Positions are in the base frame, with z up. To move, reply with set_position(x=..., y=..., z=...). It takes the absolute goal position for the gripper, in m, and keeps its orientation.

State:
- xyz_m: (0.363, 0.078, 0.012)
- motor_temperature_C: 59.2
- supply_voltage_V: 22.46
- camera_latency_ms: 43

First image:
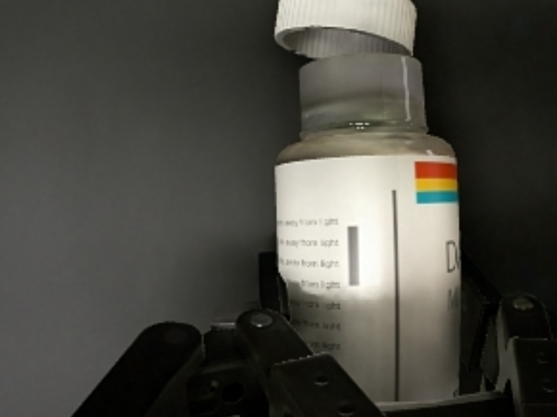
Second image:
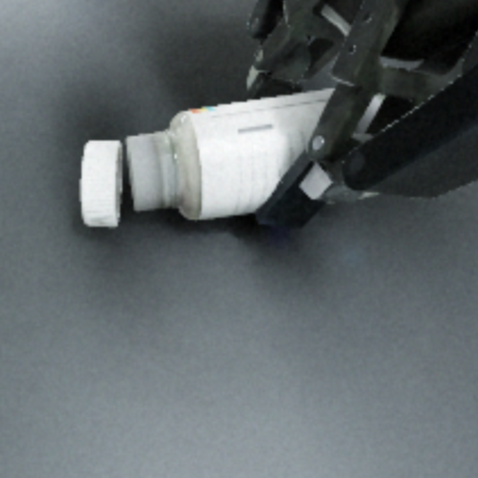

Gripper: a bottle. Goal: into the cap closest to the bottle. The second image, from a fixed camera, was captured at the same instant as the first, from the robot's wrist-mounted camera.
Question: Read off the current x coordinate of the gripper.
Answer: 0.363
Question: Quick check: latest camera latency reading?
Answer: 43 ms
